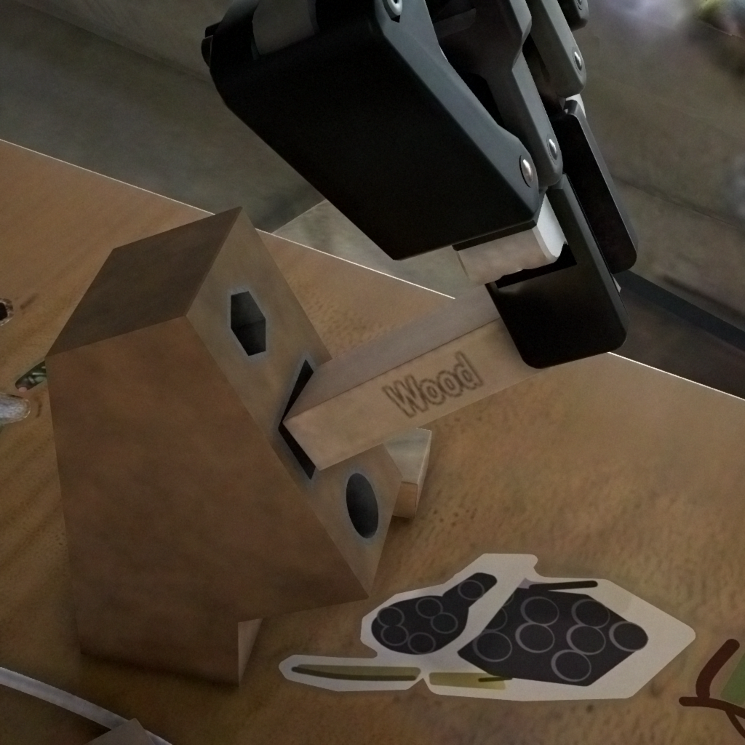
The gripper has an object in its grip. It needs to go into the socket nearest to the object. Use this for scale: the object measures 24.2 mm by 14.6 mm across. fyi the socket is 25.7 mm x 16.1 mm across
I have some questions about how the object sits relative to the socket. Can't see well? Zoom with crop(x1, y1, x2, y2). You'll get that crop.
crop(250, 200, 670, 620)
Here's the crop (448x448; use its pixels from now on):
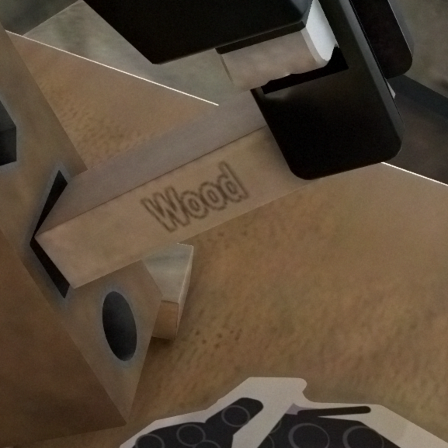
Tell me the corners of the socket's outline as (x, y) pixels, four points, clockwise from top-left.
(59, 169), (91, 222), (64, 299), (29, 244)
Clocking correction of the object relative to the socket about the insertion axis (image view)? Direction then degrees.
CCW 8 deg
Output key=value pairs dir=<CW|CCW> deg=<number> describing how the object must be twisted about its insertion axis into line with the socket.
dir=CCW deg=8
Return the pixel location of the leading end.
(71, 232)
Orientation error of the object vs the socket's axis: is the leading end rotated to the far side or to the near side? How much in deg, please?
Far side, 7°
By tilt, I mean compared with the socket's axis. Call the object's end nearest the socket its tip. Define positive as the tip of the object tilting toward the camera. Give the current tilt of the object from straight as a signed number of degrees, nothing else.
-7
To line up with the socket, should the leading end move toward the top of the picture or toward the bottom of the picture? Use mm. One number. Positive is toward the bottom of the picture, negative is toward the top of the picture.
-0.4
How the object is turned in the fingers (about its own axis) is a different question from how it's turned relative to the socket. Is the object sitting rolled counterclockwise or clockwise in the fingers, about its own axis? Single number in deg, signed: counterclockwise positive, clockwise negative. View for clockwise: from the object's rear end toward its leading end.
-7
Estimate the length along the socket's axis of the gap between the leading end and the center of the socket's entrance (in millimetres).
2.7 mm
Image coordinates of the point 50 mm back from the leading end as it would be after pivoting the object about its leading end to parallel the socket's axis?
(284, 179)
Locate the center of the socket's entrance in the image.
(61, 233)
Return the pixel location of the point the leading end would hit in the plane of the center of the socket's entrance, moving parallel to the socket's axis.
(61, 235)
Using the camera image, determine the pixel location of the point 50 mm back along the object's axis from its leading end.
(260, 144)
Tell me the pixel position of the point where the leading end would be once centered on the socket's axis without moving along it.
(72, 230)
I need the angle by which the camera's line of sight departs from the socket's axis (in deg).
62°
